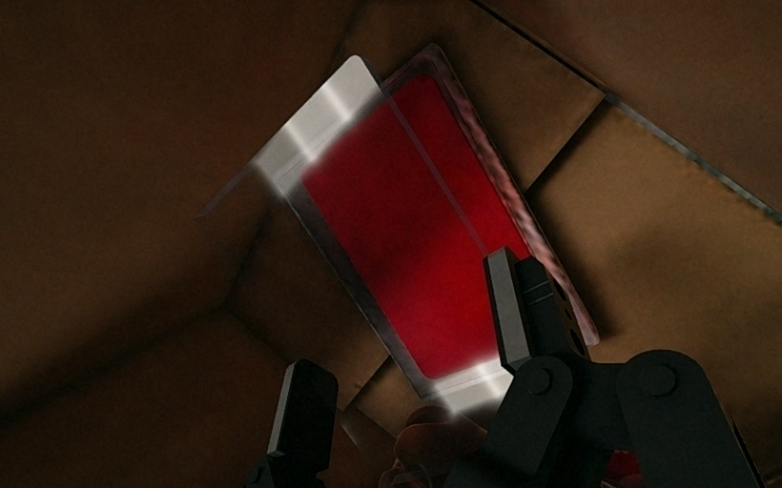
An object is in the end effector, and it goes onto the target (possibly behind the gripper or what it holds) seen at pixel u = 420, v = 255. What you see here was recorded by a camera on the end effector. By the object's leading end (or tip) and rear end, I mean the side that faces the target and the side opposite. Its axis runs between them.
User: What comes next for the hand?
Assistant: Tilt the object's rear end 4 degrees right, pivoting on its leading end. Roll it 2 degrees clockwise, as seen from its rear end. Shift the object 6.0 mm right and 10.3 mm toward the top of the picture. Then push it straight on.
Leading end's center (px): [375, 309]
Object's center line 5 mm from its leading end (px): [369, 315]
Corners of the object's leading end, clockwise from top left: [361, 47], [597, 427], [386, 478], [204, 218]
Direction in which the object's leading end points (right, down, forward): [0.41, -0.37, 0.83]
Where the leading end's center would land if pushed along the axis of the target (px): [405, 277]
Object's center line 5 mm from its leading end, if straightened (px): [370, 314]
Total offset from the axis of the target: 11.9 mm
